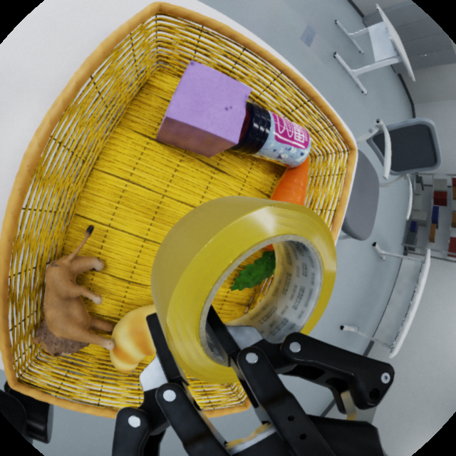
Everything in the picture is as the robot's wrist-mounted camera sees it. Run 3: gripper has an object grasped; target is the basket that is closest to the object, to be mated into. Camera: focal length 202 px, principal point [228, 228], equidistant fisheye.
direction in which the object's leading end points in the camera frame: [-0.46, -0.20, 0.86]
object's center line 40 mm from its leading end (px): [267, 306]
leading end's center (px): [232, 277]
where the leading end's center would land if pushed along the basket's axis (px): [225, 272]

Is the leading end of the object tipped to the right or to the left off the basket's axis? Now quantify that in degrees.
0°

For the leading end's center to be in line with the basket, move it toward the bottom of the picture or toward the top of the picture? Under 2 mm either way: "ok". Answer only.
up

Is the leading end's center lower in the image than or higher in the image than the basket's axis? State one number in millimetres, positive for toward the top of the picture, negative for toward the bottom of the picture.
-15.2

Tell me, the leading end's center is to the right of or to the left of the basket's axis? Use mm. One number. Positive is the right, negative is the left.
11.9

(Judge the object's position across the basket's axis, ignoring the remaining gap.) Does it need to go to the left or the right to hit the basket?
left
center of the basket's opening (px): [210, 254]
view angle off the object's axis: 39°
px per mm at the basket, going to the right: 1.3

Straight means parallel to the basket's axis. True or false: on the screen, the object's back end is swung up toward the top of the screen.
False
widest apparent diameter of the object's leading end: 156 px
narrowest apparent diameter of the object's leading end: 127 px
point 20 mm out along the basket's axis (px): [222, 262]
